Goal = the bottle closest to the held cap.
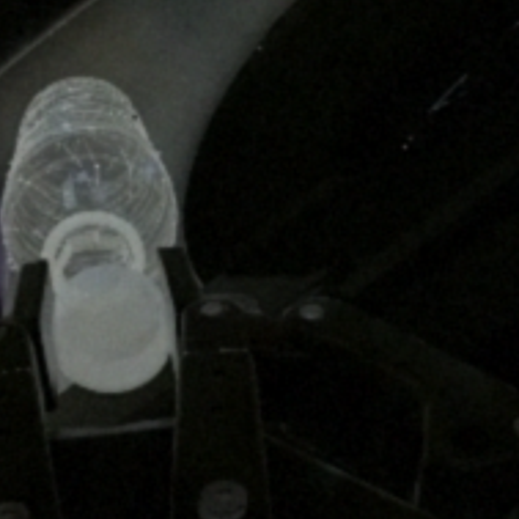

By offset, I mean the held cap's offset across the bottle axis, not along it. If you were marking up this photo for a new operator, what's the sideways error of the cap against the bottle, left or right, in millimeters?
Right, 2.5 mm
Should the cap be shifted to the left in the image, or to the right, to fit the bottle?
It should be shifted to the left.
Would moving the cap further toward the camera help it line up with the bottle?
No
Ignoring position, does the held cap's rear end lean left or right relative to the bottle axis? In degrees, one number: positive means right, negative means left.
-1.9
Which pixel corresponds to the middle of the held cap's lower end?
(110, 317)
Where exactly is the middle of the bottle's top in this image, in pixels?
(95, 278)
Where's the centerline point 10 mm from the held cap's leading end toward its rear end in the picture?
(111, 336)
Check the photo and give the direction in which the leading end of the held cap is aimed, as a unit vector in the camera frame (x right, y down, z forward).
[-0.06, -0.46, 0.89]
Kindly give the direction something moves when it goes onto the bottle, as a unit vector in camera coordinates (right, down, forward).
[-0.10, -0.49, 0.86]
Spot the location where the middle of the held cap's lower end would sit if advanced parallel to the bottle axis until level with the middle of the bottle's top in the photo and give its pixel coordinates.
(103, 267)
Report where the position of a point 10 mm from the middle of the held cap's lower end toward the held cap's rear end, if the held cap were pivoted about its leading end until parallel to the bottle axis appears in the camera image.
(112, 337)
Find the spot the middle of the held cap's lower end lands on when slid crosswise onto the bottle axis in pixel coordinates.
(101, 330)
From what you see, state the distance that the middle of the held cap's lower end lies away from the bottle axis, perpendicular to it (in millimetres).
4.2
